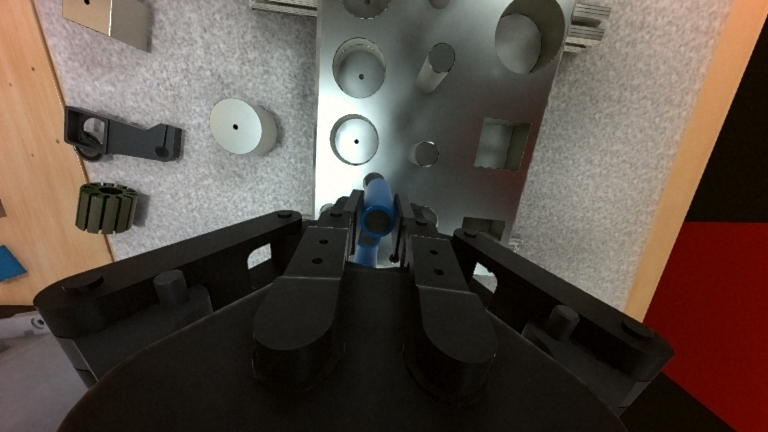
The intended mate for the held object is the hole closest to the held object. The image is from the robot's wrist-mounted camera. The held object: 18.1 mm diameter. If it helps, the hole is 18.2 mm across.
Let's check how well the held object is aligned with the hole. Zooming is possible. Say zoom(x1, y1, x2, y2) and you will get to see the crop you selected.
zoom(320, 140, 420, 240)
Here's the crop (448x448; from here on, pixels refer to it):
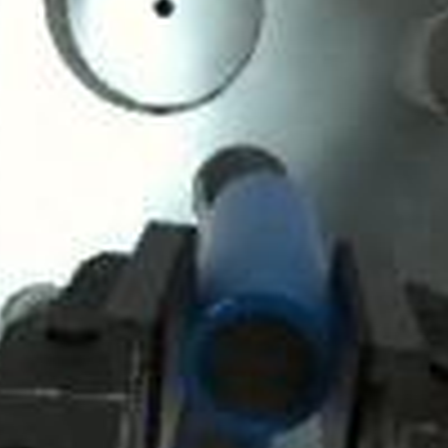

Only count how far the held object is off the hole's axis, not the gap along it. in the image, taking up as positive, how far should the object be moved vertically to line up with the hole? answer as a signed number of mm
+2.0 mm

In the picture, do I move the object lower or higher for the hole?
Move it higher in the picture.

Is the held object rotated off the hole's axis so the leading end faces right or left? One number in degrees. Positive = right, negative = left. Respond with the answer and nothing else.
-1

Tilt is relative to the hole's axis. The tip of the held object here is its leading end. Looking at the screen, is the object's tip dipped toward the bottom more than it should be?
No

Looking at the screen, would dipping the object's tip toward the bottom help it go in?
Yes

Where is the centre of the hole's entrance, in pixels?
[242, 196]

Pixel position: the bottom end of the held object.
[263, 222]

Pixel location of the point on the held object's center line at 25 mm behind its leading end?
[262, 266]

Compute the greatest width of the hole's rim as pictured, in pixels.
99

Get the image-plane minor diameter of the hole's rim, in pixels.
97

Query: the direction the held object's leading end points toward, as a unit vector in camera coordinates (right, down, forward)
[-0.01, -0.36, 0.93]

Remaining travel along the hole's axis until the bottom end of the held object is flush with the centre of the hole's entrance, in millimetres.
Can't tell exactly when looking along the axis: probably 13 to 34 mm. A look from the side would help.

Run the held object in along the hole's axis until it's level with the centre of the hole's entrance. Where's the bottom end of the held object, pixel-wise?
[265, 207]
